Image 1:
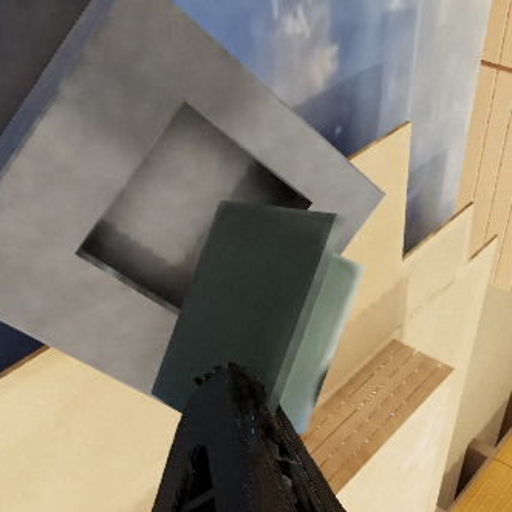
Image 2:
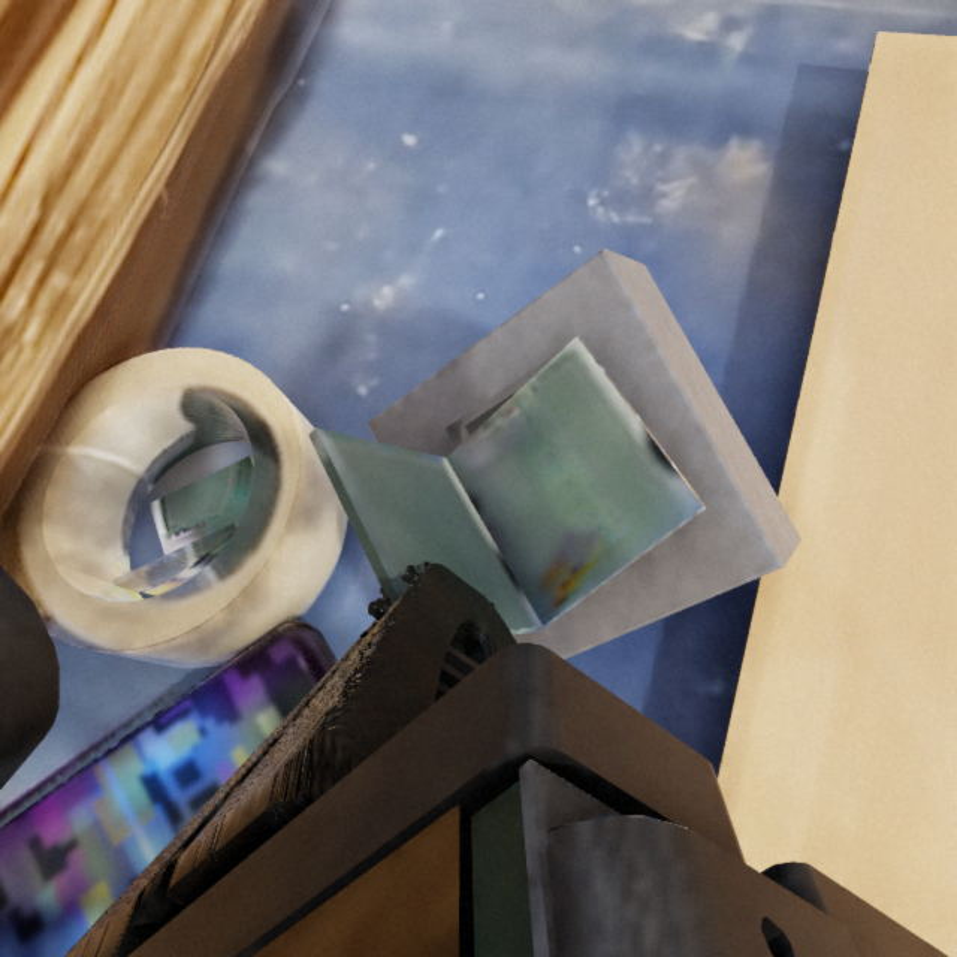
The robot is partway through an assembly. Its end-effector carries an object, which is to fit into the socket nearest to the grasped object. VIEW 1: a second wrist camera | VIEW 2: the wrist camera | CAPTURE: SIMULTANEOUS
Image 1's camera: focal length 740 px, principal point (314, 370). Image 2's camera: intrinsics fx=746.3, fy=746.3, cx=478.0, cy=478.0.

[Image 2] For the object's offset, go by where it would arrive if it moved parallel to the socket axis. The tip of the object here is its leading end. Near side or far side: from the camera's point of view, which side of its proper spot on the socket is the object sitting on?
Near side
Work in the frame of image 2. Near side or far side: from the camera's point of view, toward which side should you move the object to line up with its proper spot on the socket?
Far side
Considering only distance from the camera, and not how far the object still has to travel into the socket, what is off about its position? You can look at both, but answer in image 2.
It is too close to the camera
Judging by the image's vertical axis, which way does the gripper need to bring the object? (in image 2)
Up
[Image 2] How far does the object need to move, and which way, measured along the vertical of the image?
5 mm toward the top
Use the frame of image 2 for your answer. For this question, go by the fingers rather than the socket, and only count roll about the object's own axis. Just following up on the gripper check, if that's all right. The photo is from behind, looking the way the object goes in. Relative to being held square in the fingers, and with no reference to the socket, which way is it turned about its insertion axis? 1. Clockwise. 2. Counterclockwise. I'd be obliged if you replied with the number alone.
1
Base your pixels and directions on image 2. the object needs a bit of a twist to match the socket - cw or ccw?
cw
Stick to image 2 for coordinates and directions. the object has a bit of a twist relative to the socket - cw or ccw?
ccw
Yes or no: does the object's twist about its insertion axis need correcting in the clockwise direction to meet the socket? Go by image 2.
Yes
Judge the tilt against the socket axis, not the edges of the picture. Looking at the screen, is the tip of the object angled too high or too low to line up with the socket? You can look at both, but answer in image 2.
Too low
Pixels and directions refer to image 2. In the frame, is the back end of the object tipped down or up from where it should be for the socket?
up
